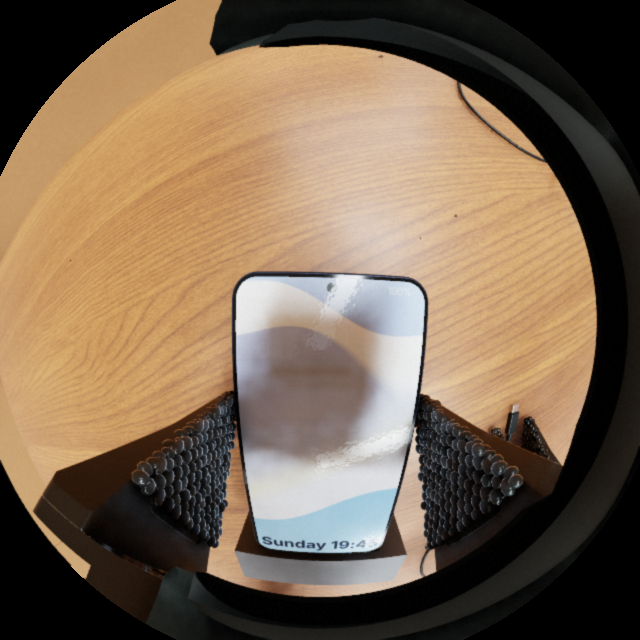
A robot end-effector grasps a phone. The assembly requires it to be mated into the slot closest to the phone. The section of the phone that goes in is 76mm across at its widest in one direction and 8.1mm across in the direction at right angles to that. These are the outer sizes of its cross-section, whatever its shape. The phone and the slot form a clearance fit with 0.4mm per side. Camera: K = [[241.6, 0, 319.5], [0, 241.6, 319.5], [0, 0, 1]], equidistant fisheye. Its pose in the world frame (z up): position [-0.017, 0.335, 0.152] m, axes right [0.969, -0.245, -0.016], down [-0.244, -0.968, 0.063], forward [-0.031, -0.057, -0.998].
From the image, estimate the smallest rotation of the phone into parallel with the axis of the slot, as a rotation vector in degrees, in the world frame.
[0, 0, 0]
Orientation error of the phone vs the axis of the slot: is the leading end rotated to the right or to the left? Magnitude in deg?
0°
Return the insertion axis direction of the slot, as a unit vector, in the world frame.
[-0.28, -0.96, 0.00]
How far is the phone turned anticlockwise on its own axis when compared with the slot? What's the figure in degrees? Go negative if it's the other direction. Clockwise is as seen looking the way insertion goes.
0
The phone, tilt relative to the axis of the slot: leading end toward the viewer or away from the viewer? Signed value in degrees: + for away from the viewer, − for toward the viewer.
0
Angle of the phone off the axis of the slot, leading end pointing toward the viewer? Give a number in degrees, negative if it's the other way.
0
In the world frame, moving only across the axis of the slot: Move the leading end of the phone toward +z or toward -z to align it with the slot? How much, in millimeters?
-z, 3 mm
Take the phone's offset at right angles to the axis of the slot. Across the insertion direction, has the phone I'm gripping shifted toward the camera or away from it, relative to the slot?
It has shifted toward the camera.
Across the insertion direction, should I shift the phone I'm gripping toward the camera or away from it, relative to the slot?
I should shift it away from the camera.
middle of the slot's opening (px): (319, 548)
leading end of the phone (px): (319, 549)
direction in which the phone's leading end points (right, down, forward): [-0.03, 1.00, 0.07]
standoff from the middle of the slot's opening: 4 mm
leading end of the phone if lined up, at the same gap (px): (319, 545)
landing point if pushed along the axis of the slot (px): (319, 552)
